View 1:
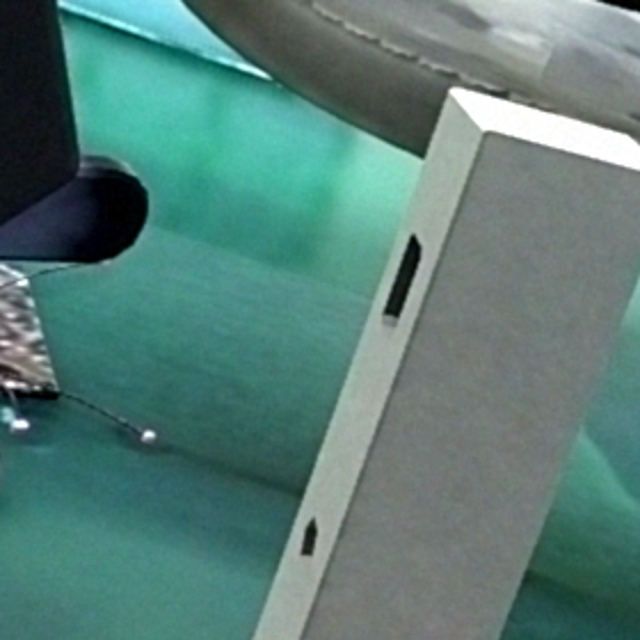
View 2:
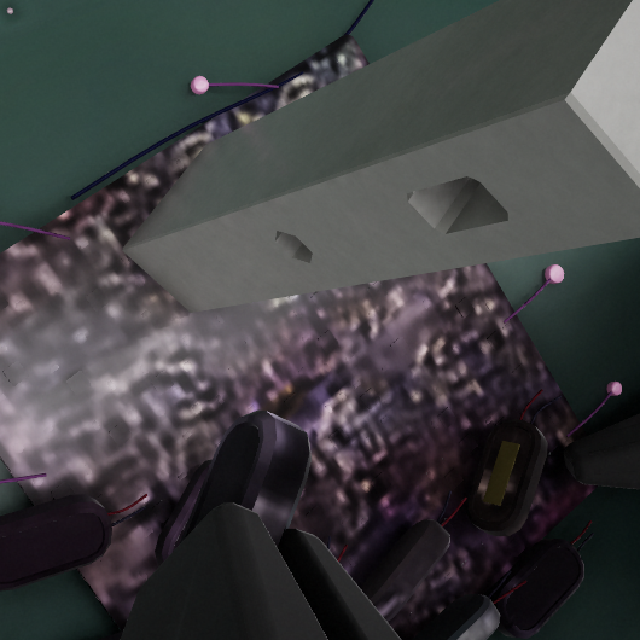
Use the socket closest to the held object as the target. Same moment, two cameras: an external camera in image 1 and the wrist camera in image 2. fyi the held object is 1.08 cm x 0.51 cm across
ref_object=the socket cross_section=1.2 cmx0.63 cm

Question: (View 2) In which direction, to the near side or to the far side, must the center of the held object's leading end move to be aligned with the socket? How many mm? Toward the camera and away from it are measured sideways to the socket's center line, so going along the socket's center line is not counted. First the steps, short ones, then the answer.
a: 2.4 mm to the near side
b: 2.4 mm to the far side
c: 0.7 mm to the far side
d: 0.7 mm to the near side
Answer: View 2: leading end at (278, 417), socket at (455, 206)
View 1: leading end at (141, 212), socket at (401, 286)
Let g be the gap along the axis, d the offset away from view 2's camera, and s the offset to the right in view 2
s ≈ -2.4 mm
In view 2 it looks 24.3 mm out along the axis: 0.87 g + 0.5 d + 0.01 s = 24.3
In view 1 it looks -2.3 mm across the axis (down is positive): 1.0 d - 0.04 s = -2.3
Solving: g = 29.3 mm, d = -2.4 mm
Answer: b

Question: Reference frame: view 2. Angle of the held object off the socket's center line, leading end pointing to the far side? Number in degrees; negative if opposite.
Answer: -9

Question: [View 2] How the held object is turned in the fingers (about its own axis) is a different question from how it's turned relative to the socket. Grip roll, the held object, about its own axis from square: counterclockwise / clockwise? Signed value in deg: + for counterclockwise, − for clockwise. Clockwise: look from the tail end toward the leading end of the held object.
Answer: 1

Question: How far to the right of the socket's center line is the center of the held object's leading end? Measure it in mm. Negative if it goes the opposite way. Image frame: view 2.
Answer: -2.4

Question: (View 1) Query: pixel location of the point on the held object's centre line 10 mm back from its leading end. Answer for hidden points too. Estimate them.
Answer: (44, 206)

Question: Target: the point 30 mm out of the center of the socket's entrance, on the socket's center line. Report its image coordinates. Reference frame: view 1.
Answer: (133, 232)

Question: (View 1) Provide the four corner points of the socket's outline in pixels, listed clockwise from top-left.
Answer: (412, 229), (423, 250), (389, 346), (379, 321)

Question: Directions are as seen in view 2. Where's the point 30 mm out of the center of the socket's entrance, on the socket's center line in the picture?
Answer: (292, 443)

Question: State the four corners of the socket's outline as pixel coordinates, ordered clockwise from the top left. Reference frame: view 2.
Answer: (401, 194), (473, 174), (514, 219), (440, 235)

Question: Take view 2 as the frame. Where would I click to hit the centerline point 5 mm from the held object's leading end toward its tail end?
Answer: (258, 469)

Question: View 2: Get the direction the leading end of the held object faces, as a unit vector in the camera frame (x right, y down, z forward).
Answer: [0.36, -0.92, 0.17]

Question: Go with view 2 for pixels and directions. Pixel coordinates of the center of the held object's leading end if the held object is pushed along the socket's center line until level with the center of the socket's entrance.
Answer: (442, 182)

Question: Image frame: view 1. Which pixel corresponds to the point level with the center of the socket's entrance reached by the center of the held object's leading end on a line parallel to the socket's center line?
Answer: (399, 266)

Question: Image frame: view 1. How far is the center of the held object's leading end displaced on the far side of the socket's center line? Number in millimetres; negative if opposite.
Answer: 2.5
